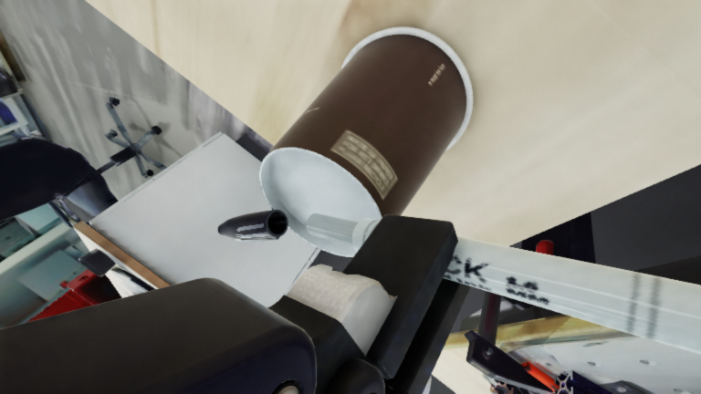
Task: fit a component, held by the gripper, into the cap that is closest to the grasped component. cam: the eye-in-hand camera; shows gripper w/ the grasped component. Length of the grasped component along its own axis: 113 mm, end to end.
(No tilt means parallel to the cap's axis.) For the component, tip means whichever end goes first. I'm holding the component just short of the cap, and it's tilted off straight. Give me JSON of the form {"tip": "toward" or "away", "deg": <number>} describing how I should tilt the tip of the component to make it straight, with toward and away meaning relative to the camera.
{"tip": "toward", "deg": 5}
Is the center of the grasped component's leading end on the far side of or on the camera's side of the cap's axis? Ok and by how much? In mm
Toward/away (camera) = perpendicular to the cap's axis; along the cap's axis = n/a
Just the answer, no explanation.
1 mm to the camera's side
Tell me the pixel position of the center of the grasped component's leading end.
(315,224)
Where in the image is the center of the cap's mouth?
(277,223)
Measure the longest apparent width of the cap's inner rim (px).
23
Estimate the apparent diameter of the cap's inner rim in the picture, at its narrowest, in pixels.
19
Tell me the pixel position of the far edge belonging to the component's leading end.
(323,223)
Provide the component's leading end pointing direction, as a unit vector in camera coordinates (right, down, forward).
[-0.71, -0.09, 0.70]
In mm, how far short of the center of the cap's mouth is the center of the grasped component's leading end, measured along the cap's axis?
25 mm
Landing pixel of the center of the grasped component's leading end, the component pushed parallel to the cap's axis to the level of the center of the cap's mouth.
(276,227)
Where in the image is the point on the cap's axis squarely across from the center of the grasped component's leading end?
(316,218)
